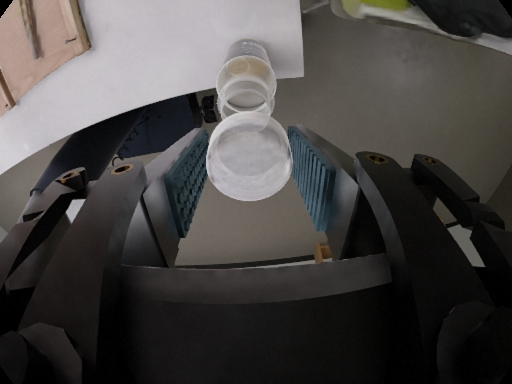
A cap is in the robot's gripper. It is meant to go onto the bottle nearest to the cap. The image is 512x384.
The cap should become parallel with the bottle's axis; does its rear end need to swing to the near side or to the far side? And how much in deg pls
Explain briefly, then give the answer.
Leading end at [249, 149]
20 mm back along its center line: [249, 167]
If it were straight, that would be at [250, 175]
The difference has a component of 6.7 px to the near side
At about 1.61 px/mm, that's 6.7 / 1.61 = 4.2 mm
Its rear end leans asin(4.2 / 20) = 12° that way, so its leading end points to the far side
=> Far side, 12°
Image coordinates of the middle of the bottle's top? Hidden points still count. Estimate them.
[245, 113]
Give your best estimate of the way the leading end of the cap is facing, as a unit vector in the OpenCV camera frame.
[-0.03, -0.59, 0.80]
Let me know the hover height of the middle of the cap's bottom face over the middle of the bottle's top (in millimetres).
37.9 mm
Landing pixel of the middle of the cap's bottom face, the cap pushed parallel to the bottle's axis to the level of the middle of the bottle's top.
[248, 115]
